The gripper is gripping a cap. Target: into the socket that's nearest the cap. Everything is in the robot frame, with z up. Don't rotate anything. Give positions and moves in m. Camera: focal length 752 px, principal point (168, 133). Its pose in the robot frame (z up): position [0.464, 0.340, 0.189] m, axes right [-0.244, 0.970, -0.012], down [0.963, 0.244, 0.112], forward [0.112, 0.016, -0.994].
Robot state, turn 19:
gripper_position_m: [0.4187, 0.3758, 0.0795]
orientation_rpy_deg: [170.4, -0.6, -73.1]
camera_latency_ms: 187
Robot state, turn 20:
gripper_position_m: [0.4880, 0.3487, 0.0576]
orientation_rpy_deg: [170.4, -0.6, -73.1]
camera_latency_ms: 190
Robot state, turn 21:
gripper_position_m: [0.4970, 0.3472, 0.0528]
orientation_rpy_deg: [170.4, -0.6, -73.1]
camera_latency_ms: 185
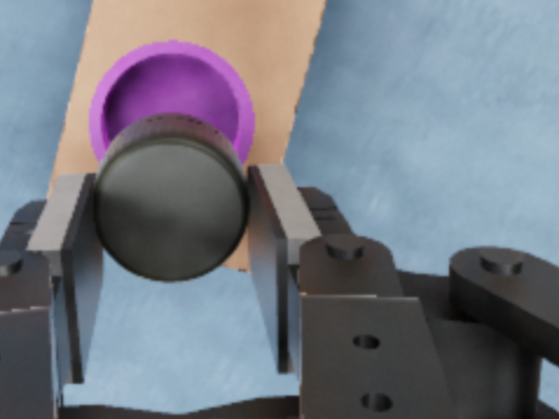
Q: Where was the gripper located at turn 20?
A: [0.4880, 0.3487, 0.0576]
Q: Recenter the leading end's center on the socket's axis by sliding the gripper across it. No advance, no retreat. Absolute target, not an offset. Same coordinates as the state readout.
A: [0.4872, 0.3447, 0.0528]
